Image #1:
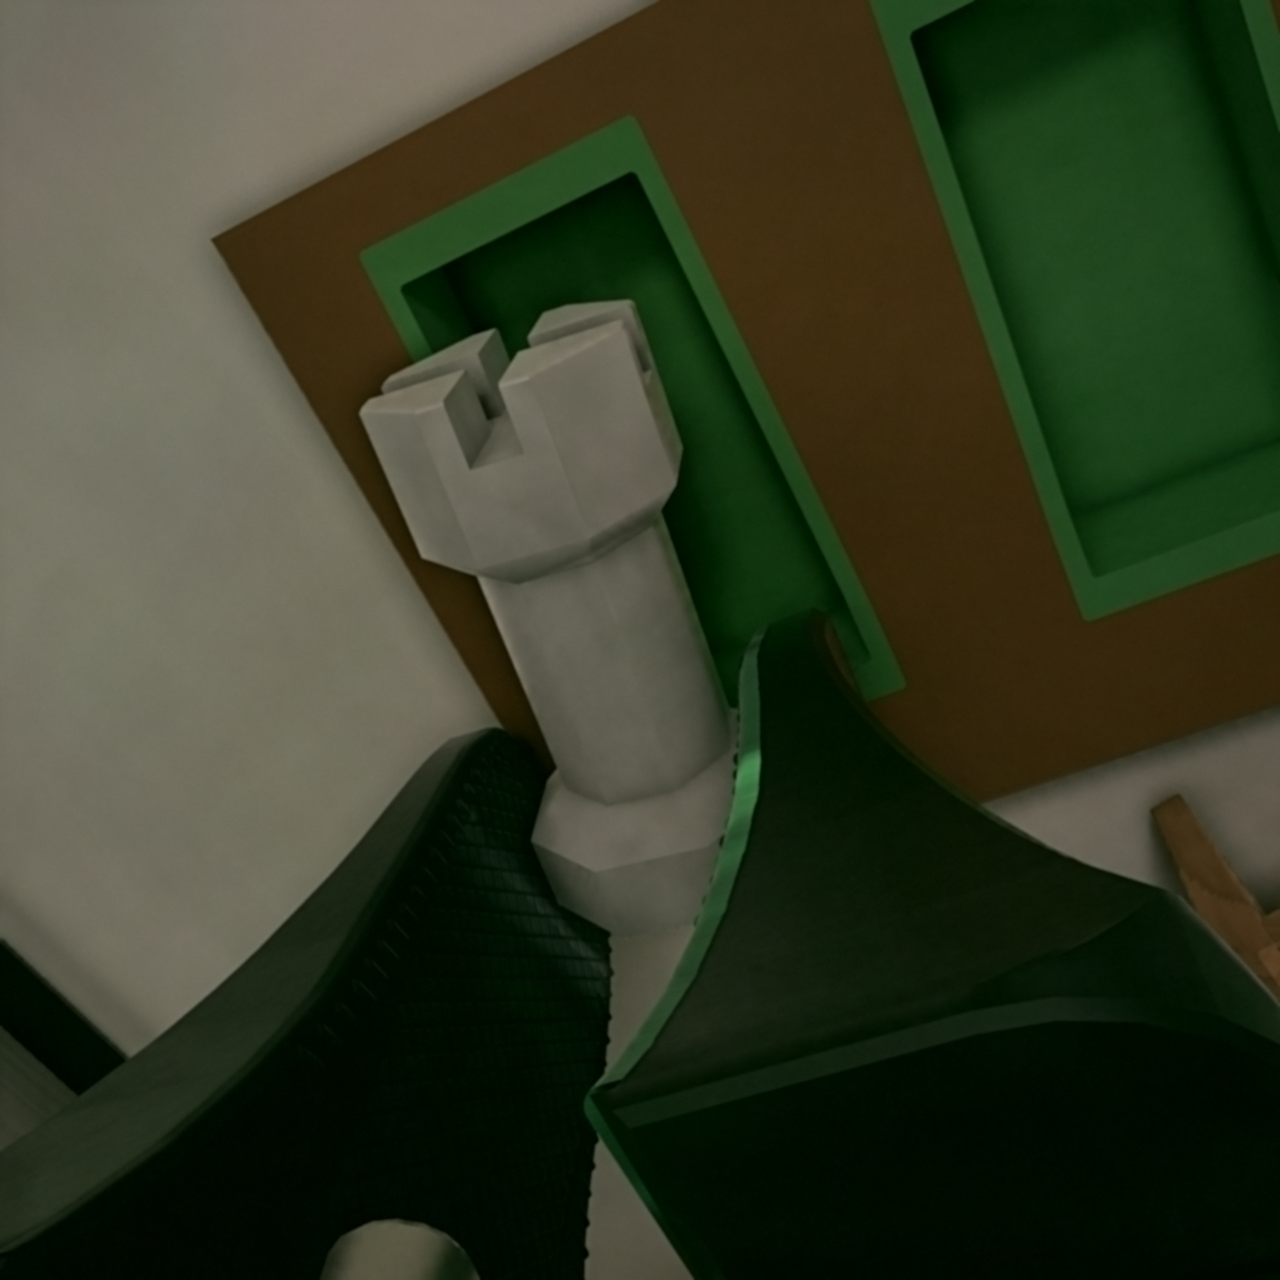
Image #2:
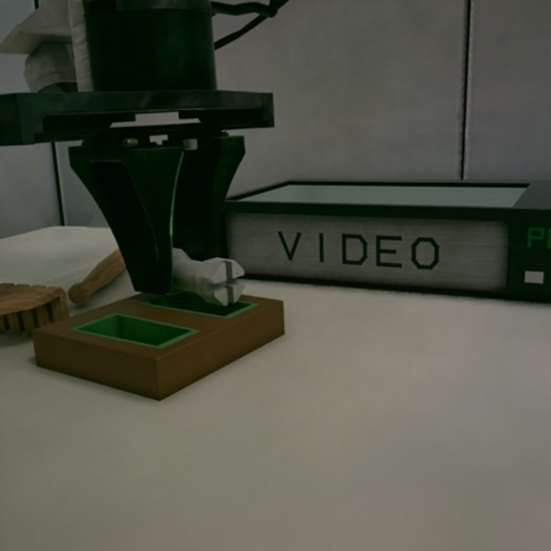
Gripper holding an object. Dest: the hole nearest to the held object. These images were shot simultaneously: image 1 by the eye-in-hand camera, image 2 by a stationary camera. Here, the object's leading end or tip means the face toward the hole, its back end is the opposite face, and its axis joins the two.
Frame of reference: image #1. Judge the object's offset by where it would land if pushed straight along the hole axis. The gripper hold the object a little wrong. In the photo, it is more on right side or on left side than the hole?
Left side

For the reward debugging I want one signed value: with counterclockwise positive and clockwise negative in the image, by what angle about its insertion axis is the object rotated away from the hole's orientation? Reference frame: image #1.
-7.2°

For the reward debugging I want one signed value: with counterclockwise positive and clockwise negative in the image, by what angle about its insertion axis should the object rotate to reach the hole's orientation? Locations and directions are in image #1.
7.2°

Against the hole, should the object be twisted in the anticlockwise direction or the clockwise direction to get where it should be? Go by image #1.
anticlockwise

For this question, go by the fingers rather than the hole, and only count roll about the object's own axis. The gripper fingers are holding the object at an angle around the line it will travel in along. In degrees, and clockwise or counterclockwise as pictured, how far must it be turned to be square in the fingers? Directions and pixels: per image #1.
6.5 degrees, counterclockwise

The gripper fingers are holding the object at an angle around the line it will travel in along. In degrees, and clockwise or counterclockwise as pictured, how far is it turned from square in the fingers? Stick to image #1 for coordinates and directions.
6.5 degrees, clockwise

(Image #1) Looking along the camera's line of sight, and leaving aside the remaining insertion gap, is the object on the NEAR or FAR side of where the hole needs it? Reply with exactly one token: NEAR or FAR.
FAR

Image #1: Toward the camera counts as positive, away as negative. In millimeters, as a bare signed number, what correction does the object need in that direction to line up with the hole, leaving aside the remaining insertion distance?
8
